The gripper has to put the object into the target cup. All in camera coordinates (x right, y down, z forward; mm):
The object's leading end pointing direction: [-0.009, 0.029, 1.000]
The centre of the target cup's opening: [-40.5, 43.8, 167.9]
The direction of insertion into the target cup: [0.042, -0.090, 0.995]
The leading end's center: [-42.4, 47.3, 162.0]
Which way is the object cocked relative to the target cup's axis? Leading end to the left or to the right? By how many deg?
left, 3°
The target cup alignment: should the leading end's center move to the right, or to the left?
right
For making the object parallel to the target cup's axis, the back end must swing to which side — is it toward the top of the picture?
no
